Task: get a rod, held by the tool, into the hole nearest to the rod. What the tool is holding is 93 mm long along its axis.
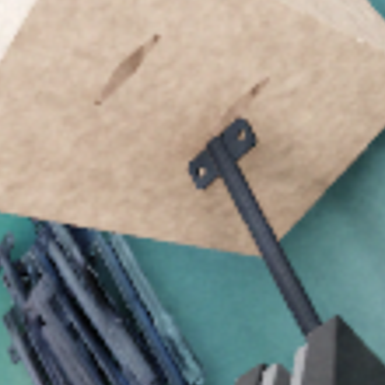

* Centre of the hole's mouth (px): (237, 107)
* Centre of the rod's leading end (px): (213, 140)
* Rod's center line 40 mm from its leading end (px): (296, 298)
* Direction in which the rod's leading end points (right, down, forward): [-0.45, -0.79, 0.42]
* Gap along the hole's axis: 3.2 mm
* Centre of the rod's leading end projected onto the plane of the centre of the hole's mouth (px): (208, 130)
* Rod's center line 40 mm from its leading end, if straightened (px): (290, 285)
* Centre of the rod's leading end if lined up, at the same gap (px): (243, 117)

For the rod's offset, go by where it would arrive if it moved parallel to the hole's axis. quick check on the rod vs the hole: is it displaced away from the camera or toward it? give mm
away from the camera, 2.0 mm

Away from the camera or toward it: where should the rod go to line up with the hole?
Toward it

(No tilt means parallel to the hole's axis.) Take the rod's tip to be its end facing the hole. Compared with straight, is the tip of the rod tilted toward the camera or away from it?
The tip is tilted 10° toward the camera.

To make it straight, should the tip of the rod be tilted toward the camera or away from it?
The tip should be tilted 10° away from the camera.
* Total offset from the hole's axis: 8.3 mm
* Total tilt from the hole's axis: 10°
